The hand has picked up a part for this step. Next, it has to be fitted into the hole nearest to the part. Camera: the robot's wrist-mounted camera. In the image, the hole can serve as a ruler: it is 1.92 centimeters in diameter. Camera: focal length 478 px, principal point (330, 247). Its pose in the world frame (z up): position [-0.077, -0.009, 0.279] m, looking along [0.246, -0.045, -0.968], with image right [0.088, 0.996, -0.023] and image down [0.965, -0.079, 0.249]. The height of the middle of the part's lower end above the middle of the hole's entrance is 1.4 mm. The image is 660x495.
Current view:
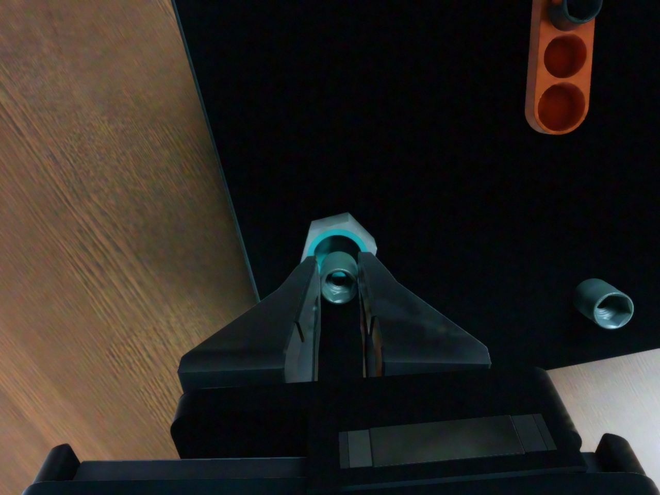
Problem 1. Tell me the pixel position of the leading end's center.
(338, 268)
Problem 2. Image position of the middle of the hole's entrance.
(337, 259)
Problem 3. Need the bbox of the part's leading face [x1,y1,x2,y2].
[320, 251, 357, 285]
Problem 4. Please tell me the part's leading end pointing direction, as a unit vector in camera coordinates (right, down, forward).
[0.02, -0.29, 0.96]
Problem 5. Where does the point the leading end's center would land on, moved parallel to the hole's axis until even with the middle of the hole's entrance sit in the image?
(338, 267)
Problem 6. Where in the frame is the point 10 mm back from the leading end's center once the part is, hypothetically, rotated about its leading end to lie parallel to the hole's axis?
(338, 276)
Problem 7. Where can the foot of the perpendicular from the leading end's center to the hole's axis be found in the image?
(337, 260)
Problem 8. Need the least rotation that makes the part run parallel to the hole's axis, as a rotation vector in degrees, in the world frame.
[0, -3, 0]
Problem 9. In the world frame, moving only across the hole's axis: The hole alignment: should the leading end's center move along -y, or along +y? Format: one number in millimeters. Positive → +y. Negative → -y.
-0.1
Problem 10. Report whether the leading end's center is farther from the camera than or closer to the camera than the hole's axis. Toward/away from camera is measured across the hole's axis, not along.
farther
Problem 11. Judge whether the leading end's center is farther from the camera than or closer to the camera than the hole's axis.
farther
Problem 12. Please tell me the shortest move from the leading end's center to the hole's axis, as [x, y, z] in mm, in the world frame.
[-3.3, -0.1, 0.0]
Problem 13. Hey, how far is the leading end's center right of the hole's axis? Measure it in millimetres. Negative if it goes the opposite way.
0.5
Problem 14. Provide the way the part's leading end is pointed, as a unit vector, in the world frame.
[-0.05, 0.00, -1.00]
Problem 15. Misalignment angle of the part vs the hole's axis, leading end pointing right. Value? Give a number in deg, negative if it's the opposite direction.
-1
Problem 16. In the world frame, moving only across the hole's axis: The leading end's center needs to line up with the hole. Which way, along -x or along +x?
-x
